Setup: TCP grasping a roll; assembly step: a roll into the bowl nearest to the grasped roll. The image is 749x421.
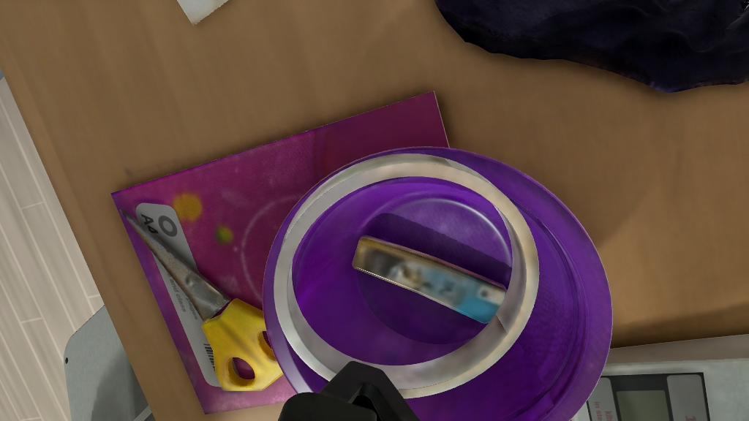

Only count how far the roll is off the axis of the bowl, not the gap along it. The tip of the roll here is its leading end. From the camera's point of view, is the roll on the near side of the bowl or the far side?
The near side.
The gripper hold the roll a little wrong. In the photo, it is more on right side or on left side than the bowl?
Left side
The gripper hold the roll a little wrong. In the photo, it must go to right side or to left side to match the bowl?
Right side
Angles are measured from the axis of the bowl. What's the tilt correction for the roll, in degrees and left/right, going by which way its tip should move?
15° right
